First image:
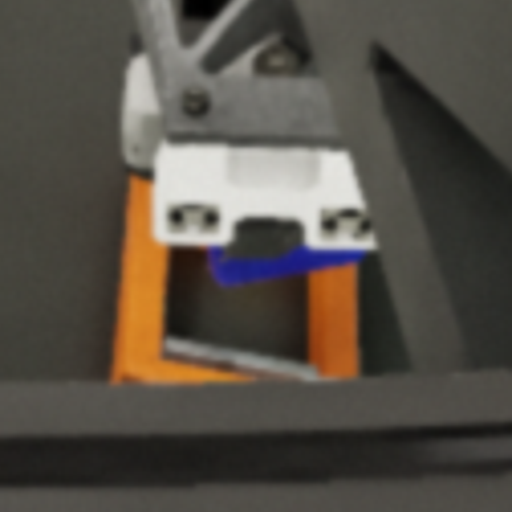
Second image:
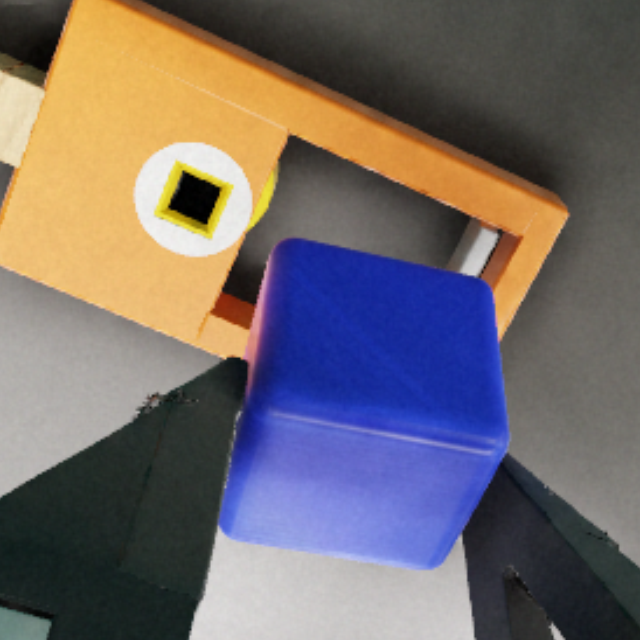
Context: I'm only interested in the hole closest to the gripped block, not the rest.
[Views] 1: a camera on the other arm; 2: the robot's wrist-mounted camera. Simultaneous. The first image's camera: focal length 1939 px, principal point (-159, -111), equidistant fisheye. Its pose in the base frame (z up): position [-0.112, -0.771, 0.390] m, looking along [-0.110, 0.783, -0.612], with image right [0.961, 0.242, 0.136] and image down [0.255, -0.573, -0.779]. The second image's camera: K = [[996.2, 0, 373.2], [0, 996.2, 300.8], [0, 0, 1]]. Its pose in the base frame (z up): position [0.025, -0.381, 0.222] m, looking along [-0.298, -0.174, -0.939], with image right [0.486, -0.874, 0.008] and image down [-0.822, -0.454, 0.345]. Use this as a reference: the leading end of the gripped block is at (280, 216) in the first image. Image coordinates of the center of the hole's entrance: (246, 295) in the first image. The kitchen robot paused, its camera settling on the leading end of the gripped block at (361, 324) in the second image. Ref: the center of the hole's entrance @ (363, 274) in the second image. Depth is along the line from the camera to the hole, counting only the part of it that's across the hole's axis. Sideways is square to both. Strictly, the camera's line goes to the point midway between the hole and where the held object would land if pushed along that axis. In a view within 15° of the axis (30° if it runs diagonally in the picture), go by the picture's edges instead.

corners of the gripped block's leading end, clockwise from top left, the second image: (280, 228), (492, 273), (430, 407), (243, 371)
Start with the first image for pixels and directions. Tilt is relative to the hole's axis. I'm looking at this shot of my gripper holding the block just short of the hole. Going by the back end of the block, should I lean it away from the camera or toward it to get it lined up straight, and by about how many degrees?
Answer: Away from the camera, 14°
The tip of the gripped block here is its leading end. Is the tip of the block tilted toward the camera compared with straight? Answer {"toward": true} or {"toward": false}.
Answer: {"toward": false}
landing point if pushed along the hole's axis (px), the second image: (362, 272)
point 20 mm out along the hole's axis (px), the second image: (363, 306)
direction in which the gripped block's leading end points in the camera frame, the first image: [0.24, 0.71, 0.66]
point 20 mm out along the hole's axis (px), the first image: (267, 246)
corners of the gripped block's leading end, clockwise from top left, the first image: (199, 169), (340, 144), (365, 265), (218, 291)
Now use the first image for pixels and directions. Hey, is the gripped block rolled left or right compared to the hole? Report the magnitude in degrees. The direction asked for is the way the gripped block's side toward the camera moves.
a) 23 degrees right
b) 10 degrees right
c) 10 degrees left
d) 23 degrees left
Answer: b
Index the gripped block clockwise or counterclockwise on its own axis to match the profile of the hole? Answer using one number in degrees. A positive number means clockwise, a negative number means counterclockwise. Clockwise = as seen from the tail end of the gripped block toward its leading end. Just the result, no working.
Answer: 10
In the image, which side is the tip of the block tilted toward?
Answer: Right
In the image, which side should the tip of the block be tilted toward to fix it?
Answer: Left
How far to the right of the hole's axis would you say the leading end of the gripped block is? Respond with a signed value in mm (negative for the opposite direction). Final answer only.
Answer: 0.2
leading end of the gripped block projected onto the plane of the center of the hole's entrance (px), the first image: (247, 295)
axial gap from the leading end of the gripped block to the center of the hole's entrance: 31.1 mm
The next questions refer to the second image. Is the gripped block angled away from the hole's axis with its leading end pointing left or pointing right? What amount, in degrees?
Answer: 1 degree right
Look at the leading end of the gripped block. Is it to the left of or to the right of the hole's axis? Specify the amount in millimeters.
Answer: 0.2 mm left
